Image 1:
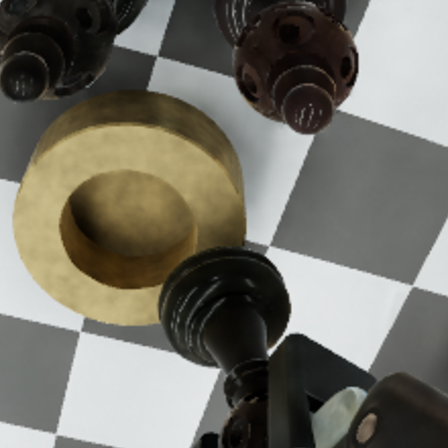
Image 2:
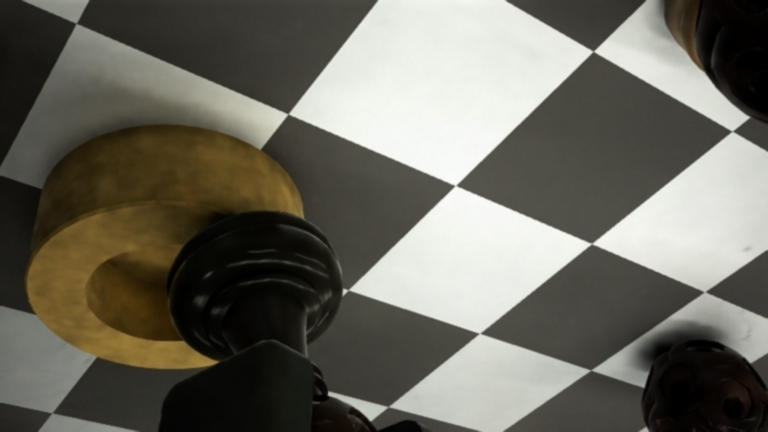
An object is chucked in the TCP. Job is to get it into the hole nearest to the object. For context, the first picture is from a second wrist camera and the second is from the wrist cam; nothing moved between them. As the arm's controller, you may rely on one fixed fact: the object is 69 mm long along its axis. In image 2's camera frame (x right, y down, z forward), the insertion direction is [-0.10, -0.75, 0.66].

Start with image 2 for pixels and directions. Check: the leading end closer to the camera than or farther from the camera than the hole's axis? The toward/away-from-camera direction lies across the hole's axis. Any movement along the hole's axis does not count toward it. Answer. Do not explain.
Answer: Closer

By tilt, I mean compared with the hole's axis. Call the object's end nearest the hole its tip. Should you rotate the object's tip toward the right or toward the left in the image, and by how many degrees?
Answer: Toward the right, 7.2°

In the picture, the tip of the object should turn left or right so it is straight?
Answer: right

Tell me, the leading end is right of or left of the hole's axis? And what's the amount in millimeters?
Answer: 14 mm right

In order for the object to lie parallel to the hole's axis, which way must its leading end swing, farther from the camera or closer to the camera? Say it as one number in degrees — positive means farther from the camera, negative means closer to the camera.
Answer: -12.3

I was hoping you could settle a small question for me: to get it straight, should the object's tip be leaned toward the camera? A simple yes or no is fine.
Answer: Yes

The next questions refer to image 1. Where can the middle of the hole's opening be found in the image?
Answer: (128, 232)

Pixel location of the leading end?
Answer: (221, 297)

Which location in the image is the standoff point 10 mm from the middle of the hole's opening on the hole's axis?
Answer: (124, 256)

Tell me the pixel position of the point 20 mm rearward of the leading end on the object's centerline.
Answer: (245, 359)

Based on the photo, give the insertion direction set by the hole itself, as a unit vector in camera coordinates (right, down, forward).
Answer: [-0.08, -0.66, 0.75]

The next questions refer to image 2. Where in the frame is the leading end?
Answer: (252, 275)

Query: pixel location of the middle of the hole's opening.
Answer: (170, 296)

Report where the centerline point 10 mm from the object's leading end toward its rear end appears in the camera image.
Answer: (261, 314)

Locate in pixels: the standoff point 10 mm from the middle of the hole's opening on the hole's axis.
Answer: (167, 340)

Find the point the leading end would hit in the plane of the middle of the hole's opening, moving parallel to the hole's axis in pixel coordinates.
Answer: (251, 234)

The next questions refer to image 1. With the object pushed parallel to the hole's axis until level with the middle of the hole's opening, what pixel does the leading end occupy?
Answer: (220, 274)
